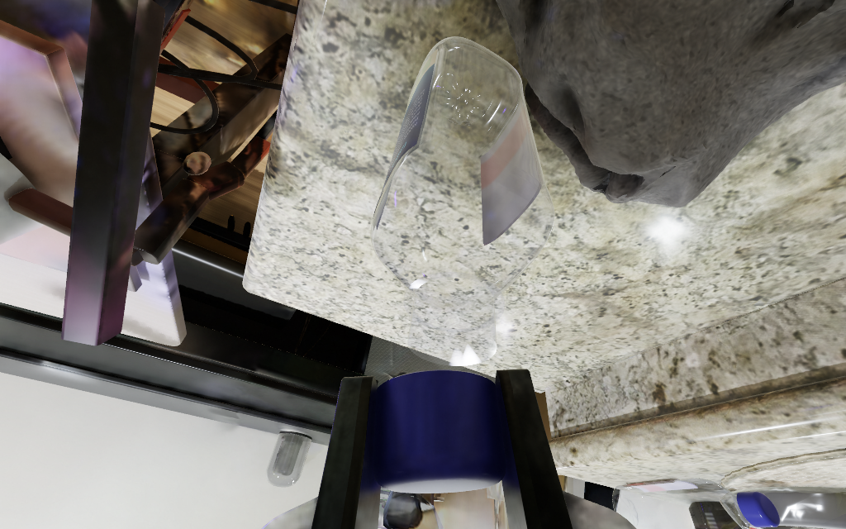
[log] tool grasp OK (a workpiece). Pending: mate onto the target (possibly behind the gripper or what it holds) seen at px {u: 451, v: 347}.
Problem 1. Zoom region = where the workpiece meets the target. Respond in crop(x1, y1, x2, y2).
crop(290, 279, 540, 529)
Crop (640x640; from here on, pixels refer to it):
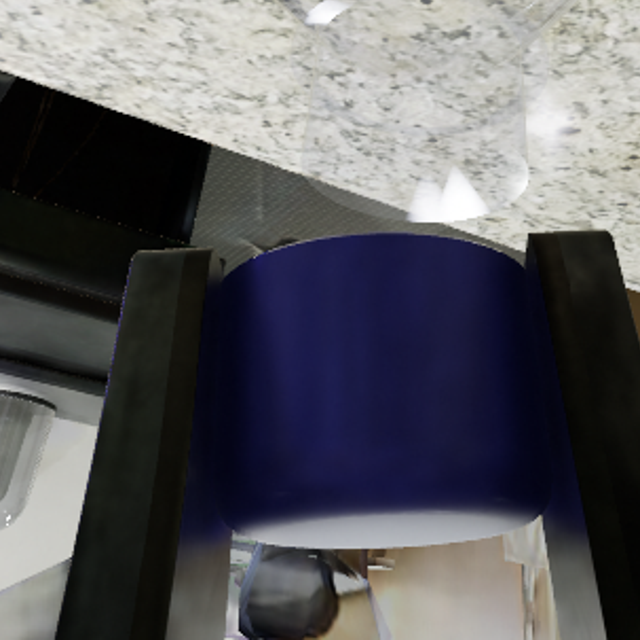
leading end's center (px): (372, 292)
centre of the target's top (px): (412, 174)
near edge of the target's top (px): (418, 114)
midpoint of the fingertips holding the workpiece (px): (374, 288)
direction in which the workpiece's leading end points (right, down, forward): [-0.03, -0.76, 0.65]
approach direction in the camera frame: [0.10, -0.75, 0.65]
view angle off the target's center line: 63°
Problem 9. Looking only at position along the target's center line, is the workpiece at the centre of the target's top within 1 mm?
no
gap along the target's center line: 14 mm
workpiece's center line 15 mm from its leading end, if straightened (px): (359, 462)
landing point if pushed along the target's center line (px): (382, 166)
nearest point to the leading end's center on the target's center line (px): (406, 299)
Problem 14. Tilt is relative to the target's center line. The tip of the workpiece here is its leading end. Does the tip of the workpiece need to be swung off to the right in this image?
Yes.
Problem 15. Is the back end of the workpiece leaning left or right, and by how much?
Right, 8°
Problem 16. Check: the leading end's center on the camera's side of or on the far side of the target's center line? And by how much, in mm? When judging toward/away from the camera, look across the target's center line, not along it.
1 mm to the camera's side
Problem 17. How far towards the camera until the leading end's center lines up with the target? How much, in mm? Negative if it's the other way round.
-1
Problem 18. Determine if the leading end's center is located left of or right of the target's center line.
left
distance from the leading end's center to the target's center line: 4 mm
